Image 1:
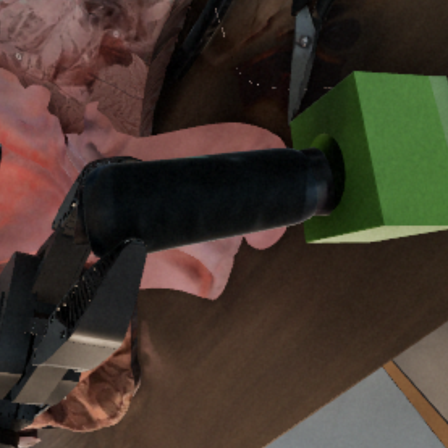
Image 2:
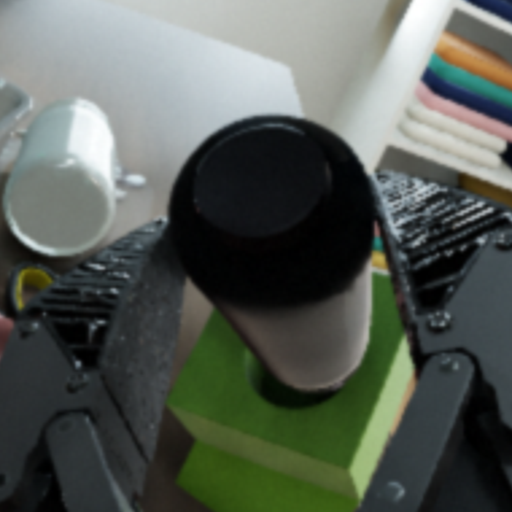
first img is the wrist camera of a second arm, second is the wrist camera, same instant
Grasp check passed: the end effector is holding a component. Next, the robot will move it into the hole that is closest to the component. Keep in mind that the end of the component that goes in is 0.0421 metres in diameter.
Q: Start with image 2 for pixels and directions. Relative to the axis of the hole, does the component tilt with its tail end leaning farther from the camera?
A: No
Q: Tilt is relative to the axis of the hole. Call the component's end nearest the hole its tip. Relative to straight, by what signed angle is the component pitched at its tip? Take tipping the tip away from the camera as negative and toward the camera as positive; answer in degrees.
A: -11°
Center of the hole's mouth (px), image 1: (324, 171)
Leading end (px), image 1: (321, 180)
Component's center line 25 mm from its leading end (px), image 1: (276, 186)
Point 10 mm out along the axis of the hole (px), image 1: (307, 171)
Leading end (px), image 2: (315, 345)
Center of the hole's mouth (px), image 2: (299, 356)
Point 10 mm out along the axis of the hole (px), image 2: (294, 344)
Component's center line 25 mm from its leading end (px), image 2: (308, 326)
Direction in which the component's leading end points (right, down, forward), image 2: [0.18, 0.43, 0.88]
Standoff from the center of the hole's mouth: 0.0050 m
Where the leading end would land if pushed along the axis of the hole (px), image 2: (317, 351)
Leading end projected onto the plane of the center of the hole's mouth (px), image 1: (329, 180)
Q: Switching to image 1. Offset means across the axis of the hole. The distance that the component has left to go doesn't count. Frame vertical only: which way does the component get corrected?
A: Toward the top
